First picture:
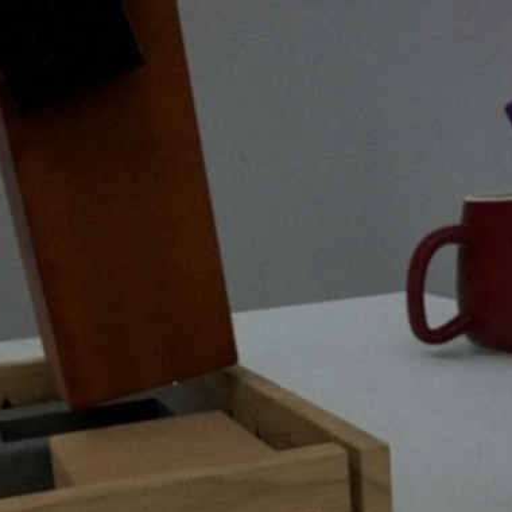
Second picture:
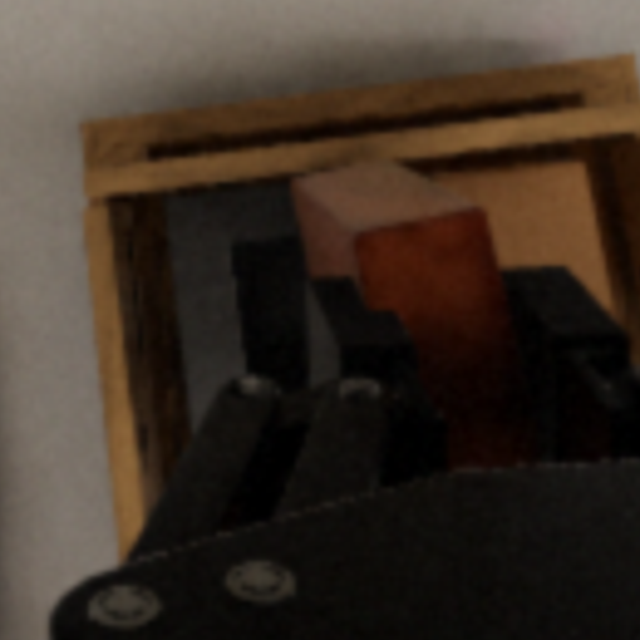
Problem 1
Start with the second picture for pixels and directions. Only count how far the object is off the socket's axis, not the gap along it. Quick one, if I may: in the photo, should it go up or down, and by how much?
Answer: Down, 10.5 mm

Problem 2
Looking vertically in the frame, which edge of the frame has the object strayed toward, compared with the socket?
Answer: The top edge

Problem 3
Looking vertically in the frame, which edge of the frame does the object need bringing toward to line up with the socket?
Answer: The bottom edge

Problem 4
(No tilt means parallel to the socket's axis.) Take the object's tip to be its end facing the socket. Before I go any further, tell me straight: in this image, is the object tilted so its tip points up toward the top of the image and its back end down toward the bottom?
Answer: Yes

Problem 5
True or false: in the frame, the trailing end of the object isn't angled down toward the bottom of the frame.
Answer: False

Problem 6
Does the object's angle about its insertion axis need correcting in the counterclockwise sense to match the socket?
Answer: No.

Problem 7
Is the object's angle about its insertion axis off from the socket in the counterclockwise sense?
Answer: Yes.

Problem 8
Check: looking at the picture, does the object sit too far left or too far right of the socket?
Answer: Too far right

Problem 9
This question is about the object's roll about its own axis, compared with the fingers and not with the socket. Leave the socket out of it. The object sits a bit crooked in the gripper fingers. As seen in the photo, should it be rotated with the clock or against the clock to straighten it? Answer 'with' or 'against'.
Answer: with

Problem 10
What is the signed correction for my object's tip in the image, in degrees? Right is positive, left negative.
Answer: 5°

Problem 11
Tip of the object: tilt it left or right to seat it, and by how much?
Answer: Right by 5°

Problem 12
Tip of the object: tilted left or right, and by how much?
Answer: Left by 5°
